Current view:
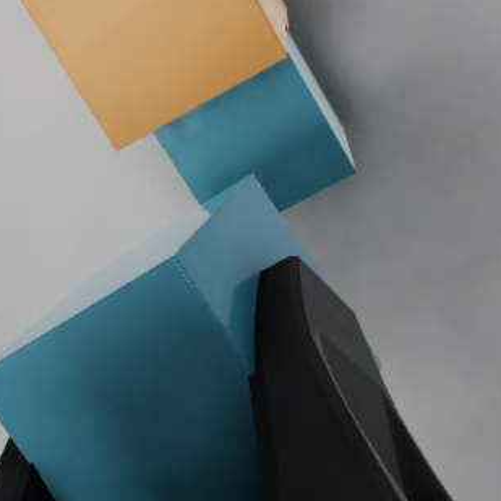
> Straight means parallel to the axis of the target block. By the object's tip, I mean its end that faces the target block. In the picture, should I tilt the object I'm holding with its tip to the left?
Yes

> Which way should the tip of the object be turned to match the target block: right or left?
Left

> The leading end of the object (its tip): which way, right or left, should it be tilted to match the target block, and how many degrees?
Left, 13°

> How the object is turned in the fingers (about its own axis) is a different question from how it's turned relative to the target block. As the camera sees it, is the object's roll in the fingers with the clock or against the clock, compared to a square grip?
against the clock

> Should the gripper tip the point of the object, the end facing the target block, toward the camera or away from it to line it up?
Toward the camera

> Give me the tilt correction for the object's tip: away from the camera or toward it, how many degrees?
Toward the camera, 3°

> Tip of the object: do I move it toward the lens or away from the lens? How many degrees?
Toward the lens, 3°

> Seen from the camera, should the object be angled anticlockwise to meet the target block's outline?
No

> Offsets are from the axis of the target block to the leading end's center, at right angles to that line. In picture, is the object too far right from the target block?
No

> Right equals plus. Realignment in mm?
1.0 mm

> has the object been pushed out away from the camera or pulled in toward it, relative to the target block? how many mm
pushed out away from the camera, 12.5 mm

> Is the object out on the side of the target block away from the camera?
Yes

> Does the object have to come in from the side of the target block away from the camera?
Yes
